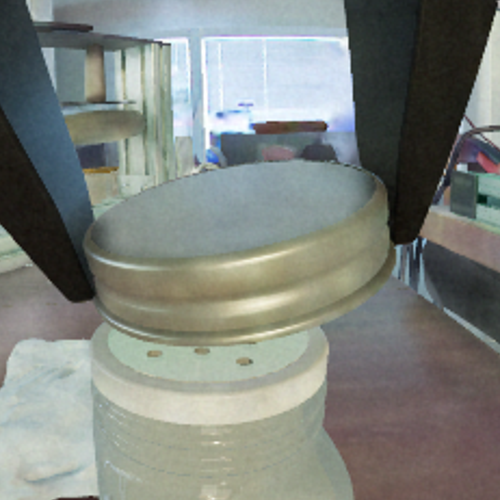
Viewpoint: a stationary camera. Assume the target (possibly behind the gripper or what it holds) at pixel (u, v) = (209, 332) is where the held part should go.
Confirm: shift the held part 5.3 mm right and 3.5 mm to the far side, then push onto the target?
Not yet. That move goes the wrong way. Swing the held part's rear end 10° right and 8° to the far side, pivoting on its bottom. Move the held part 5.3 mm left and 3.5 mm to the far side. Then slide it straight on.
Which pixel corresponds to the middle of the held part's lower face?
(243, 264)
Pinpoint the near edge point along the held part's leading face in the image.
(255, 349)
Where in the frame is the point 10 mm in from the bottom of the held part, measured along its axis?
(231, 200)
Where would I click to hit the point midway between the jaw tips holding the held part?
(228, 268)
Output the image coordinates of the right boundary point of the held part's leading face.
(389, 241)
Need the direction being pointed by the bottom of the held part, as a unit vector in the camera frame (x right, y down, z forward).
[0.21, 0.86, 0.46]
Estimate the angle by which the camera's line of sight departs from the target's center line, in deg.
67°
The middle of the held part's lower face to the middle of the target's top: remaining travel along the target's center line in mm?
12.3 mm
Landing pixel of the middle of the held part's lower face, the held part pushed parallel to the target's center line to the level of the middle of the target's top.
(242, 340)
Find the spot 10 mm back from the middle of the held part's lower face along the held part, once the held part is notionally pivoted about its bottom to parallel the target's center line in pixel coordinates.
(243, 197)
